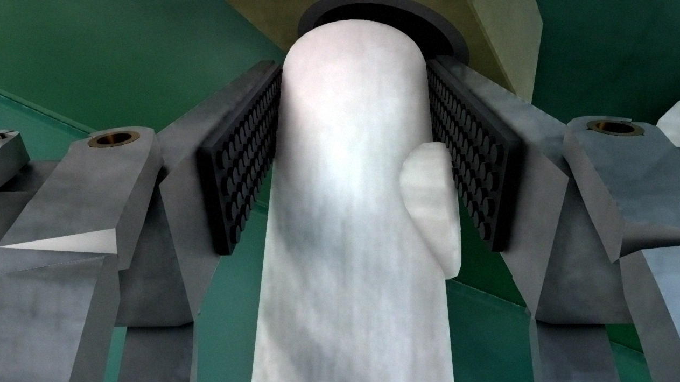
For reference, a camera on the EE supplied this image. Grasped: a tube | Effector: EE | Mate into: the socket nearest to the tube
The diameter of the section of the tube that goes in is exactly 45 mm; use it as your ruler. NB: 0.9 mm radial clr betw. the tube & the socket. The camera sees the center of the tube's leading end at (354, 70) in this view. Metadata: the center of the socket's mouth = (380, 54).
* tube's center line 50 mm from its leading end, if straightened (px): (315, 220)

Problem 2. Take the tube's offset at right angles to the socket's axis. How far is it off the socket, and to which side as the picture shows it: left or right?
7.0 mm to the left

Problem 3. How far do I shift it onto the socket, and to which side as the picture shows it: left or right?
7.0 mm to the right
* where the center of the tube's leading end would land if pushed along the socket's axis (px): (360, 48)

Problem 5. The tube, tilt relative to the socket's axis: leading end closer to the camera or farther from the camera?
farther

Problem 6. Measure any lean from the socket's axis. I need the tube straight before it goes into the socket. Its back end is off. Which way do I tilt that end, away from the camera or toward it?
Away from the camera.
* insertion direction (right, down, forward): [0.24, -0.95, 0.22]
